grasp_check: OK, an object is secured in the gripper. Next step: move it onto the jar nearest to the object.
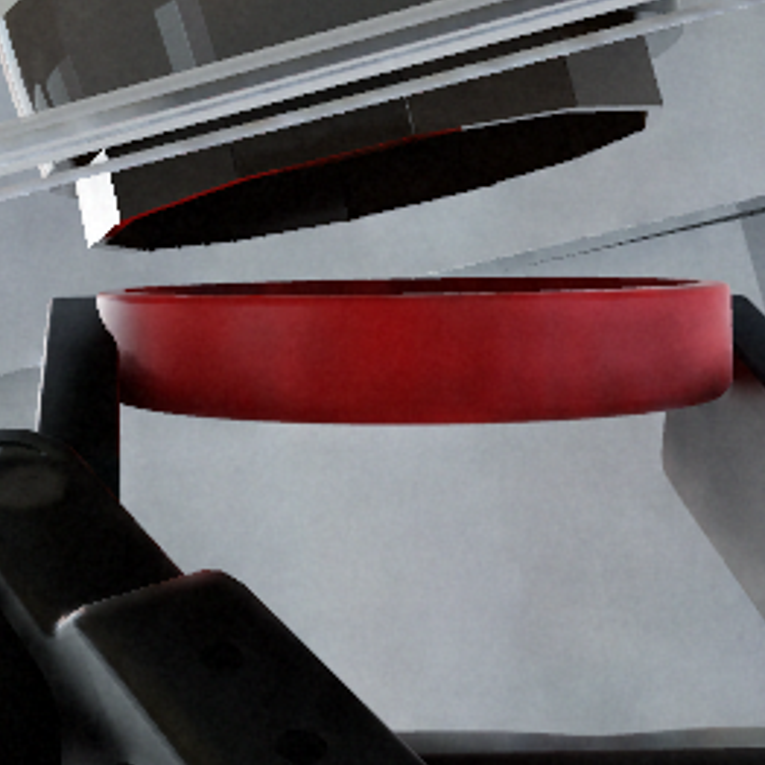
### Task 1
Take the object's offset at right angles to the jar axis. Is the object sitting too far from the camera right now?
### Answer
Yes
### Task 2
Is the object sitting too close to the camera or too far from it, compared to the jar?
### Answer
Too far
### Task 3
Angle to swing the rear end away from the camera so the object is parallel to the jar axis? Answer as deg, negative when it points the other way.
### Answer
-4.5
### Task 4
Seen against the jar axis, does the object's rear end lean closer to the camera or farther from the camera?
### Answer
Farther
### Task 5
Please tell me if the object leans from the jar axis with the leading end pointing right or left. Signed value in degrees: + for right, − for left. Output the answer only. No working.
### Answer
11.1
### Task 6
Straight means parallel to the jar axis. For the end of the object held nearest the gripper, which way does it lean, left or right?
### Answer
left
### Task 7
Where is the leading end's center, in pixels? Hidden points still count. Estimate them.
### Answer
(403, 285)
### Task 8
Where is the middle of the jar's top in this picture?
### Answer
(374, 188)
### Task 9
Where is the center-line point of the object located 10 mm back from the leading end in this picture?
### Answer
(406, 382)
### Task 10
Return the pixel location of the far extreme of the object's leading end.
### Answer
(405, 278)
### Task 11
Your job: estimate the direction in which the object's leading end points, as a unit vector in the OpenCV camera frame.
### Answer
[-0.02, -1.00, 0.09]
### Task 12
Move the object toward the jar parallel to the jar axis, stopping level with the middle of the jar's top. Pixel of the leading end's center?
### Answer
(383, 198)
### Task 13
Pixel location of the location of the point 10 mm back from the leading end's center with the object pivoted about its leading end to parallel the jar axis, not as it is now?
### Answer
(425, 380)
